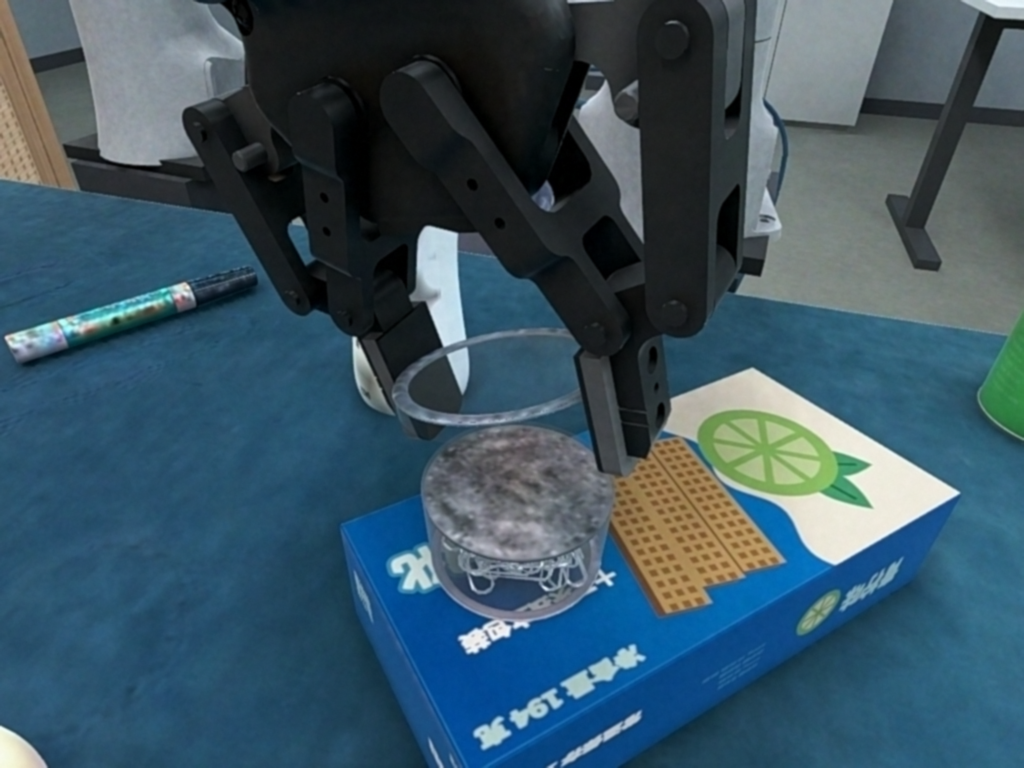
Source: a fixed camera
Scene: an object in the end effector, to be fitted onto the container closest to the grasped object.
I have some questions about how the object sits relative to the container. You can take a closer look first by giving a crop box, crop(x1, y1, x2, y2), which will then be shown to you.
crop(240, 210, 660, 630)
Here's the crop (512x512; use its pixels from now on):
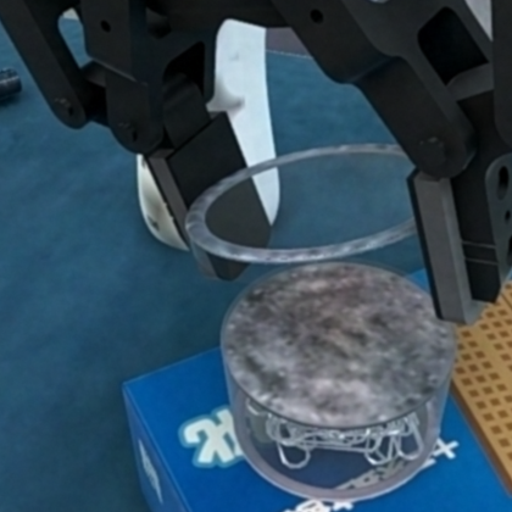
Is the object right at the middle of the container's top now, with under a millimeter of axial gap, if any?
No
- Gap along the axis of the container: 35 mm
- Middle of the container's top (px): [338, 335]
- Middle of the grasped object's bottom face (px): [325, 218]
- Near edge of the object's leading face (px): [316, 284]
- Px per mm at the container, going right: 4.0
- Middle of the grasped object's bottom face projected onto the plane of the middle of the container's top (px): [323, 332]
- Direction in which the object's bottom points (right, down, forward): [0.15, 0.90, 0.40]
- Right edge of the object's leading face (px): [460, 200]
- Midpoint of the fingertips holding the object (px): [344, 270]
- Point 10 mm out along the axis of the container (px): [339, 305]
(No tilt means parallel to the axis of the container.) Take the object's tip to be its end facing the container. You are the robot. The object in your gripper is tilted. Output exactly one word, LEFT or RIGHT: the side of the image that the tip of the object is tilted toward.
RIGHT
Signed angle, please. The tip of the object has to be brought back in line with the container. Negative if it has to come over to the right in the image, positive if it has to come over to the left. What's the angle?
10°
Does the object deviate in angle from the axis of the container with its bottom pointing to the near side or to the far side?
Near side
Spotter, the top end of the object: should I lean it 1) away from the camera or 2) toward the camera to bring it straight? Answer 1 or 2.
2
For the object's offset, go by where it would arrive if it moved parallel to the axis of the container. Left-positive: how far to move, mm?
-4 mm
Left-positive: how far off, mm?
4 mm
